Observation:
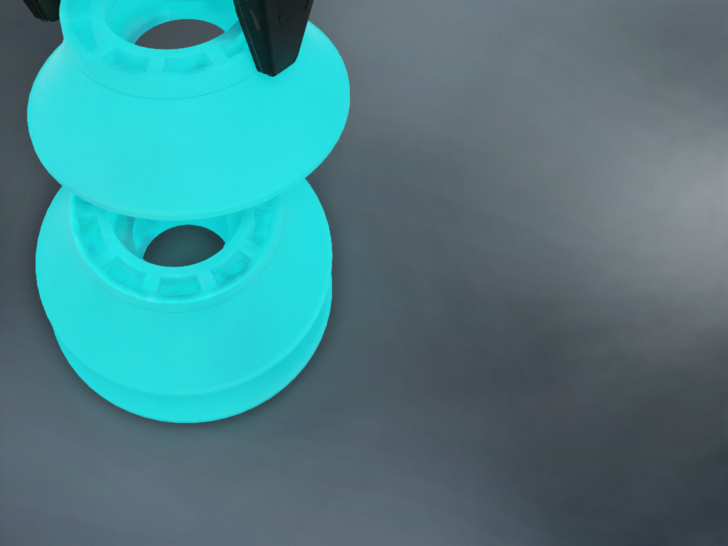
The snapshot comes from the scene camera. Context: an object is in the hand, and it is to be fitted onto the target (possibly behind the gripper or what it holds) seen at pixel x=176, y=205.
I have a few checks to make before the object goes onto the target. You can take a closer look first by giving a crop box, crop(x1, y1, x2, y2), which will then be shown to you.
crop(30, 0, 460, 430)
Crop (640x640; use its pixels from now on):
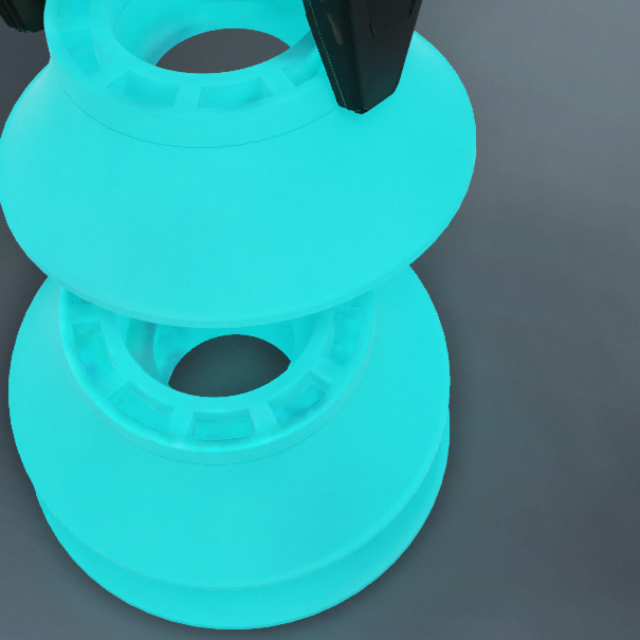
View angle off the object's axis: 46.8°
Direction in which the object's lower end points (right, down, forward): [0.03, 0.64, 0.77]
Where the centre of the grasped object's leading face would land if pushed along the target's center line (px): (243,193)
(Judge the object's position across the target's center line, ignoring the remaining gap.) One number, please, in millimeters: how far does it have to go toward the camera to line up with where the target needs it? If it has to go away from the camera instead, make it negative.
+16 mm
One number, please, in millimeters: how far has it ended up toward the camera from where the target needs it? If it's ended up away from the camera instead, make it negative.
-16 mm
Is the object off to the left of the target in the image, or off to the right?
It's off to the right.
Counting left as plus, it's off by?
-6 mm
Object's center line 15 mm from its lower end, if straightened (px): (229,91)
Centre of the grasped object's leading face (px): (237,150)
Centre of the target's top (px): (217,305)
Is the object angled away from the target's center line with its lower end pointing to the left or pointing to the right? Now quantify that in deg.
0.3° right
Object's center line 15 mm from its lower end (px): (224,64)
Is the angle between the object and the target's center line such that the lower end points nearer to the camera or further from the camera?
Nearer
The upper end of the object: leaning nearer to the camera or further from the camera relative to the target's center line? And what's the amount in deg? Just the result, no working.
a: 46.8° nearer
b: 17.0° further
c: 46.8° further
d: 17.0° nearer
b
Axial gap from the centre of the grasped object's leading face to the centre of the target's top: 12 mm
